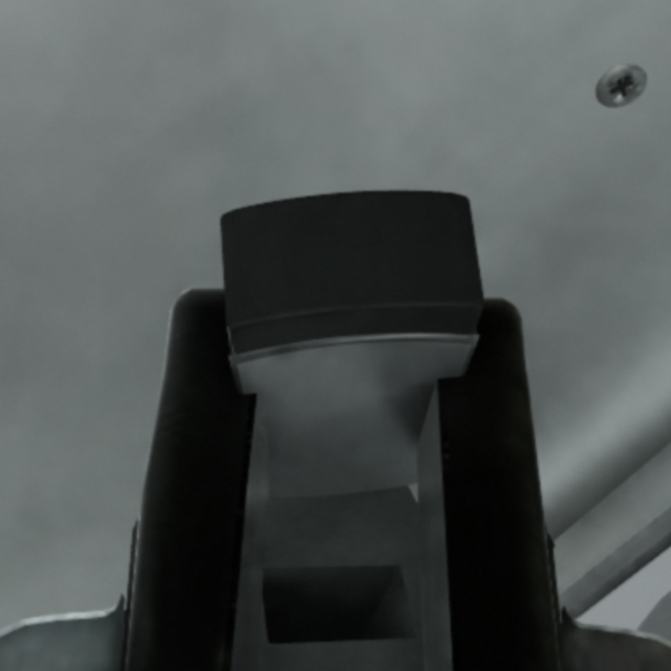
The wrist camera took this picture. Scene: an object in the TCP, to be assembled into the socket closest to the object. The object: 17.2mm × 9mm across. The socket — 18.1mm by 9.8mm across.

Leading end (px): (339, 453)
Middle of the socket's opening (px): (337, 602)
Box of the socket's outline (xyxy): [259, 565, 416, 644]
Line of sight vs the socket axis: 33 deg
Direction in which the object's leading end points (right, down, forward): [-0.04, 0.38, 0.93]
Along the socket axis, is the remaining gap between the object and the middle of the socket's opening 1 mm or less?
No
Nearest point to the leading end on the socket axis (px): (388, 496)
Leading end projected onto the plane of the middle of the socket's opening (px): (294, 563)
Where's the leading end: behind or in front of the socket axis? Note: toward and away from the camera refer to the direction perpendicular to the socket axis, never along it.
Behind
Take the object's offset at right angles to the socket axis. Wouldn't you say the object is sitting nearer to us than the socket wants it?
No
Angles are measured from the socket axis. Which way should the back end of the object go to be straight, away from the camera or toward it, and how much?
Away from the camera, 27 degrees.
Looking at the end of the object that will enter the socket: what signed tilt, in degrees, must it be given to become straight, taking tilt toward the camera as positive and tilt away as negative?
27°
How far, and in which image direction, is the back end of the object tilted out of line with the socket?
3° to the left
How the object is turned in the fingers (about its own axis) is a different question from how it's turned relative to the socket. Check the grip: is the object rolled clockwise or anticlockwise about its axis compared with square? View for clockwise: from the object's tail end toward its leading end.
Anticlockwise
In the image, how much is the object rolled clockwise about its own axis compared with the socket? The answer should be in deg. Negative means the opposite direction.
1
